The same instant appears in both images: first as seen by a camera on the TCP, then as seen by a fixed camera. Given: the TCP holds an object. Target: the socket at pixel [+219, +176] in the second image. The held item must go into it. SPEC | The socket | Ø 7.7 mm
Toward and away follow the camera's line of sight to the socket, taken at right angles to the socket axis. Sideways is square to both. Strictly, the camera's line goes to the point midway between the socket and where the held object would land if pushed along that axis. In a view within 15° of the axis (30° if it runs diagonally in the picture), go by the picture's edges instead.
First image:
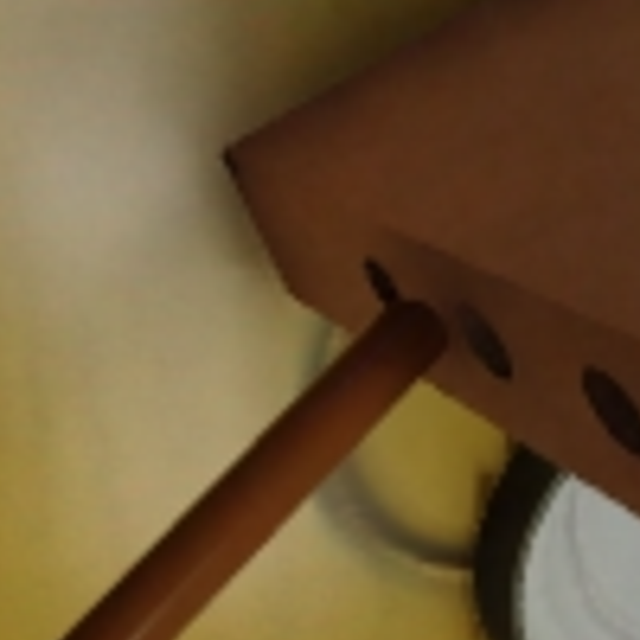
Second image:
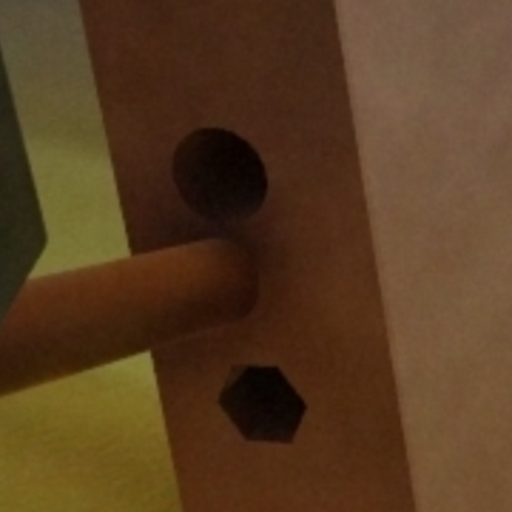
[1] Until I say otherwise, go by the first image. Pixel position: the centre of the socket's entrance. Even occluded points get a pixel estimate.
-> [483, 341]
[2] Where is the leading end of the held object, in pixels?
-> [423, 320]
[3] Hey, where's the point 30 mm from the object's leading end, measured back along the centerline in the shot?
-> [201, 553]
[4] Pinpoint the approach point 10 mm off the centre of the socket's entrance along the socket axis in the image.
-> [384, 401]
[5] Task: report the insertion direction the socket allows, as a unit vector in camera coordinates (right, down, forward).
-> [0.86, -0.49, 0.14]
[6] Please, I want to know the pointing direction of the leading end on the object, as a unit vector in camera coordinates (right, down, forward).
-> [0.68, -0.61, 0.41]
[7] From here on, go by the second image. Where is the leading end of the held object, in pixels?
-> [222, 281]
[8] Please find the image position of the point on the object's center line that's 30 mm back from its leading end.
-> [47, 328]
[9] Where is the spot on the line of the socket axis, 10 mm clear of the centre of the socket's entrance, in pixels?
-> [160, 230]
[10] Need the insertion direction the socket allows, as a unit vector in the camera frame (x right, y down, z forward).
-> [0.46, -0.42, 0.79]
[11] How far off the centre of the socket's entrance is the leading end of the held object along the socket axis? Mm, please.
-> 1.5 mm
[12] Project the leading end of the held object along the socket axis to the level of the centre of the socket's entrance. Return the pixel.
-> [231, 273]
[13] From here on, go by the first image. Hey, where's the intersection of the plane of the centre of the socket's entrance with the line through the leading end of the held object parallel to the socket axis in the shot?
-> [437, 312]
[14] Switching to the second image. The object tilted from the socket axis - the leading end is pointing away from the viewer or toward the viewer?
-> away
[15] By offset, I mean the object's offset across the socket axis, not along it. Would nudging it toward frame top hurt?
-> No
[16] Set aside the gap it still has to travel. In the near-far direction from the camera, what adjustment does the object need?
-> Move it nearer the camera.
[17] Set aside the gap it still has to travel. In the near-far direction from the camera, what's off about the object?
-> It's too far from the camera.
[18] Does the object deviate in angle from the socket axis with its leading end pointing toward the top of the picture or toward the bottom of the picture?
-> down
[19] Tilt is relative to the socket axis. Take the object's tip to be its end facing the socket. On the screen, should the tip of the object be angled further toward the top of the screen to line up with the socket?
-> Yes
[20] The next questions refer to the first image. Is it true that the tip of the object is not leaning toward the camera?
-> Yes
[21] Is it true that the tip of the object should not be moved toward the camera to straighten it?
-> No
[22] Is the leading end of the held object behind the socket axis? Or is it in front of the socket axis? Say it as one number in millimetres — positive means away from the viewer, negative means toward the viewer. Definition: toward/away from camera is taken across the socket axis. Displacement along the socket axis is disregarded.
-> +6.7
